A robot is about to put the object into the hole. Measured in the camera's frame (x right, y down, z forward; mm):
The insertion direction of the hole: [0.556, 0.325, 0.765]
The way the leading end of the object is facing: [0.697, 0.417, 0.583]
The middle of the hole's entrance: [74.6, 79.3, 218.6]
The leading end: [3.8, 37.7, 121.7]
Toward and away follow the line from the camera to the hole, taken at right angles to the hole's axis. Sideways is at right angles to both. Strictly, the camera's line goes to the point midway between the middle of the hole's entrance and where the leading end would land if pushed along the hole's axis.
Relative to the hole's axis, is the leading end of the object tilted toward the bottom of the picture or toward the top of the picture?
Down

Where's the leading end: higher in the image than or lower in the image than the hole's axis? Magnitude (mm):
Higher, 0.3 mm

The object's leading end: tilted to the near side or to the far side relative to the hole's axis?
Near side
